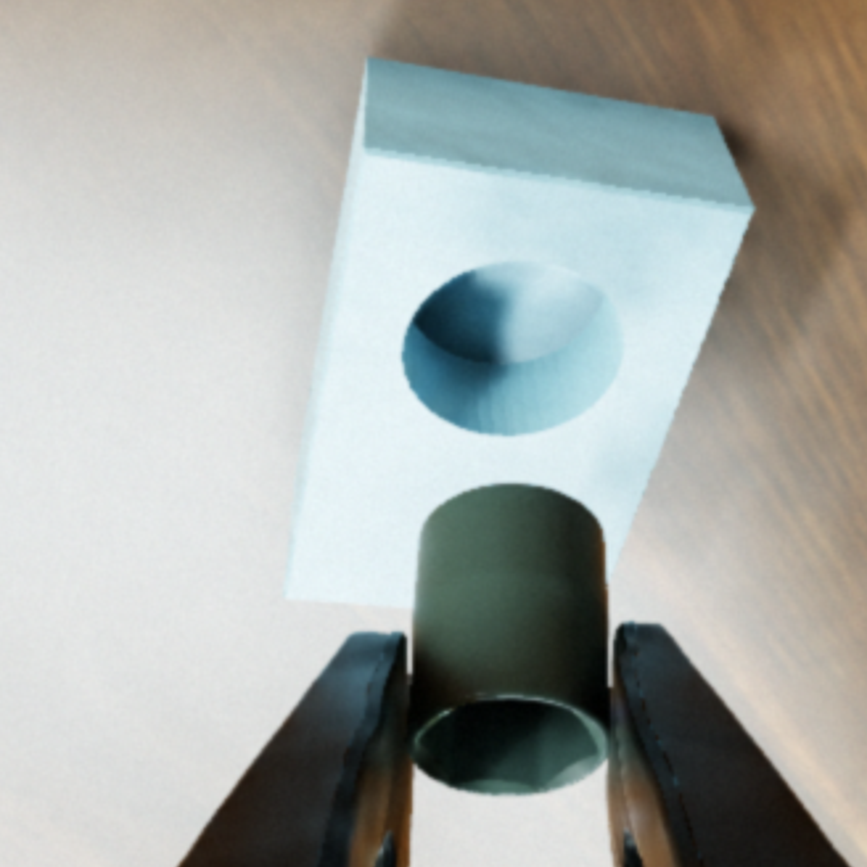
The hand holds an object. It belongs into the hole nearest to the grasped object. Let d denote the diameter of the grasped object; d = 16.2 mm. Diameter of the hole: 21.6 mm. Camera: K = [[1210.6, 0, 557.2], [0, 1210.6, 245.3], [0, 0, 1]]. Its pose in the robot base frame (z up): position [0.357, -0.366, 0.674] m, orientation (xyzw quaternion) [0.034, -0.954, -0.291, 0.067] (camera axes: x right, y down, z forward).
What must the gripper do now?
Tilt the object's back end 5° right and 5° to the near side, pivoting on its leading end. Move the object 2.1 mm right and 6.0 mm to the near side. Then push it straight in.
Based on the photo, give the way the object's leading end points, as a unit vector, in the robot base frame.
[-0.08, -0.10, -0.99]
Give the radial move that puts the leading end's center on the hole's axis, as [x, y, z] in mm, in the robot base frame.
[-1.1, -6.3, 0.0]
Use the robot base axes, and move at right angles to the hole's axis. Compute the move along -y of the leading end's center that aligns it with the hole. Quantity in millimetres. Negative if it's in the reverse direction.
6.3
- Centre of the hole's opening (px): [514, 352]
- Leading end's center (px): [512, 538]
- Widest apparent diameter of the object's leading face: 185 px
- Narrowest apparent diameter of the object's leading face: 114 px
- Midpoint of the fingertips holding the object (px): [508, 703]
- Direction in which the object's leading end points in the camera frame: [-0.02, -0.64, 0.77]
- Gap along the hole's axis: 17.8 mm
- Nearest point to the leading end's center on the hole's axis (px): [530, 486]
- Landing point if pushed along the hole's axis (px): [498, 402]
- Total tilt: 7°
